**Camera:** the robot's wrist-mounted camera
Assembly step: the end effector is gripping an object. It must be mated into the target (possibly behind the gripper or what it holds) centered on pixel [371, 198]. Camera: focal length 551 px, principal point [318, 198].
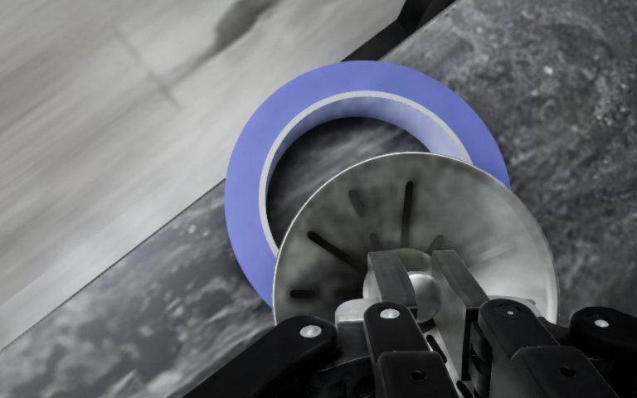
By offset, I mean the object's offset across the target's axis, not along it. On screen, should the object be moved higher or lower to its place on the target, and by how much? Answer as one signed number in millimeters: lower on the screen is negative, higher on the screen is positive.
+33.0 mm
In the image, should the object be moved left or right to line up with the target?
Left
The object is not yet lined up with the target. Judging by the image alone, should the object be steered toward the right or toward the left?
Toward the left
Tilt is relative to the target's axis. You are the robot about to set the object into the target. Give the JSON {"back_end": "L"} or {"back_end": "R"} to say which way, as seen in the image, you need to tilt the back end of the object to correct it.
{"back_end": "R"}
